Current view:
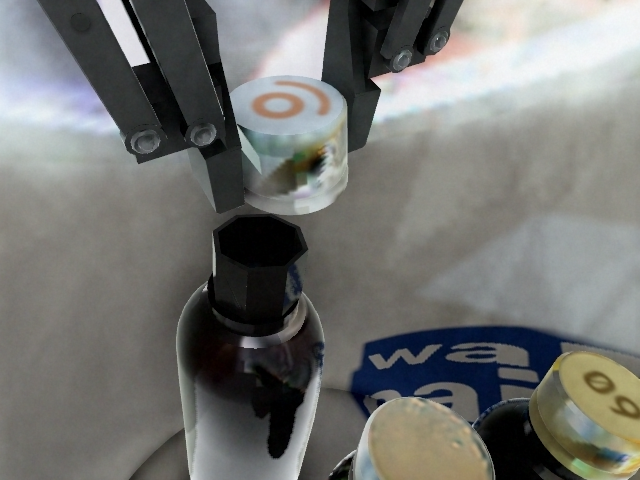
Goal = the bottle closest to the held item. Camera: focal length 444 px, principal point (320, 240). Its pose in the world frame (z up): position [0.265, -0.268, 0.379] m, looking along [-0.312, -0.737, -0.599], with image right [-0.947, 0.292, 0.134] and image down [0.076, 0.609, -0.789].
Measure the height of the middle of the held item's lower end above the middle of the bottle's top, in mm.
16
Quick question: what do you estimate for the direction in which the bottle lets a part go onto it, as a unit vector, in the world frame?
[0.00, 0.00, -1.00]
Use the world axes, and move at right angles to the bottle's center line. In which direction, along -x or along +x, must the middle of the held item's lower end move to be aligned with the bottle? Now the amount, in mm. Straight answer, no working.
8 mm +x
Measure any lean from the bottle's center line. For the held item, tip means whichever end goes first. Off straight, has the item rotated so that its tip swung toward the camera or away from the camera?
Away from the camera
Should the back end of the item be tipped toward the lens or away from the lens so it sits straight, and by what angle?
Away from the lens, 9°
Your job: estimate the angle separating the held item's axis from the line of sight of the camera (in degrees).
52
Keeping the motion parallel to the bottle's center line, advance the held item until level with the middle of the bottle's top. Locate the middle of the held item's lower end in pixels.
(284, 223)
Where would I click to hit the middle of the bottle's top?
(260, 240)
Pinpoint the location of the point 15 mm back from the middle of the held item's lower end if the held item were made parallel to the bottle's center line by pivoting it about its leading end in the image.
(295, 121)
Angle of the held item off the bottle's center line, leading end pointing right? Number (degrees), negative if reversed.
8
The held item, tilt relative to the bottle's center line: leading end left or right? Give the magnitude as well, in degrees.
8° right
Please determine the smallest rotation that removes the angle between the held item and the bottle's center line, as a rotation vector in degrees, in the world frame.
[6, -10, 0]
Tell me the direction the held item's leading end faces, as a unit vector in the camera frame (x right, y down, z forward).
[-0.01, 0.69, 0.72]
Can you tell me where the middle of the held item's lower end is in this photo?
(289, 174)
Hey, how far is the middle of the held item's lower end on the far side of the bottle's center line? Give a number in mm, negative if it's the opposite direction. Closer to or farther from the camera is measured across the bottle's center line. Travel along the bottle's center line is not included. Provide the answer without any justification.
9
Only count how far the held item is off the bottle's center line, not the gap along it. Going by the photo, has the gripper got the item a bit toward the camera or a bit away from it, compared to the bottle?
A bit away from the camera, 9 mm.
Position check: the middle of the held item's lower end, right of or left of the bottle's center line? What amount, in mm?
6 mm right
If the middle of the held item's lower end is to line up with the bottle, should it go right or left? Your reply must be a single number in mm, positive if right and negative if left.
-6
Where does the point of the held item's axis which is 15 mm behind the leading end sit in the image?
(286, 125)
